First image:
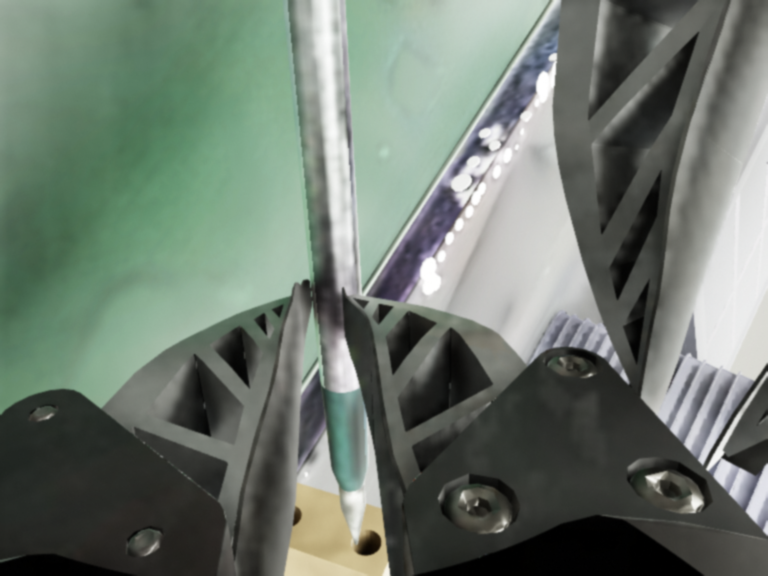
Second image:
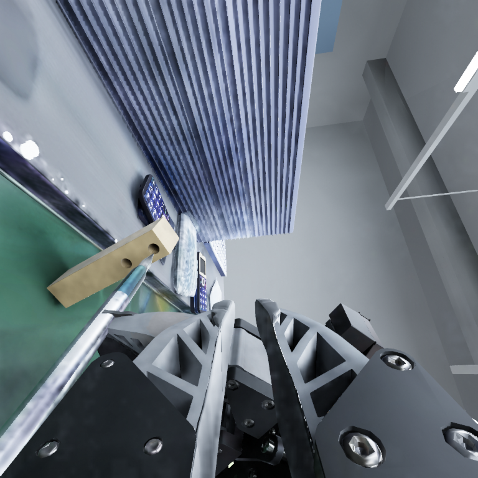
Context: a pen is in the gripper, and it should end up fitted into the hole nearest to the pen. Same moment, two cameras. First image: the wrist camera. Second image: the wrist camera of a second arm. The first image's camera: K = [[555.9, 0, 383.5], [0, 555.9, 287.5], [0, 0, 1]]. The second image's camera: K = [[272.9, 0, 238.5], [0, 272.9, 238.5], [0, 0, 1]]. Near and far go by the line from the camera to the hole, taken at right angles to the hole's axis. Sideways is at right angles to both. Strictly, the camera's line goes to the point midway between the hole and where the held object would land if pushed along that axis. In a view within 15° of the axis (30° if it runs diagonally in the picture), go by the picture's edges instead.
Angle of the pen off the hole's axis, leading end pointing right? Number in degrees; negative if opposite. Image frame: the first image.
1
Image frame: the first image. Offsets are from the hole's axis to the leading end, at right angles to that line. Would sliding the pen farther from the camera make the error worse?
No
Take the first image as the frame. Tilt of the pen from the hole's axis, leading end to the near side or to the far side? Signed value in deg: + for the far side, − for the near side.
-1
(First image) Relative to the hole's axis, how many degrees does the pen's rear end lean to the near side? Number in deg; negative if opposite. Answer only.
-1
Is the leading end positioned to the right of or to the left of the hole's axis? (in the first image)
Left
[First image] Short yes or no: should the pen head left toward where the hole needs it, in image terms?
No
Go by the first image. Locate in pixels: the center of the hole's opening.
(366, 542)
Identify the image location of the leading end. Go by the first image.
(356, 543)
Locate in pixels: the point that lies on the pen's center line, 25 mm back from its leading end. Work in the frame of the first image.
(350, 474)
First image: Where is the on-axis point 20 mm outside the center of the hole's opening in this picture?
(363, 489)
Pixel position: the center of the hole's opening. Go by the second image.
(153, 248)
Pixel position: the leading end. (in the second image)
(153, 254)
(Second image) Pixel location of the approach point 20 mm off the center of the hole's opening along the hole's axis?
(144, 261)
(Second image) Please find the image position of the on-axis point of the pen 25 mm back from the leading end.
(140, 271)
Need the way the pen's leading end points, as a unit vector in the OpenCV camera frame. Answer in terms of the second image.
[0.05, -0.40, 0.92]
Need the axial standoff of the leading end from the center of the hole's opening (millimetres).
2.0
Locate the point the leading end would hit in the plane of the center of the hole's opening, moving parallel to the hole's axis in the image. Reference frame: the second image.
(154, 252)
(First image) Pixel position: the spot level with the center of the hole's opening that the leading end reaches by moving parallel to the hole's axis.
(356, 548)
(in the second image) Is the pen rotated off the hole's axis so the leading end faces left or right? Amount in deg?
1° right
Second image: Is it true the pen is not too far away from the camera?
No
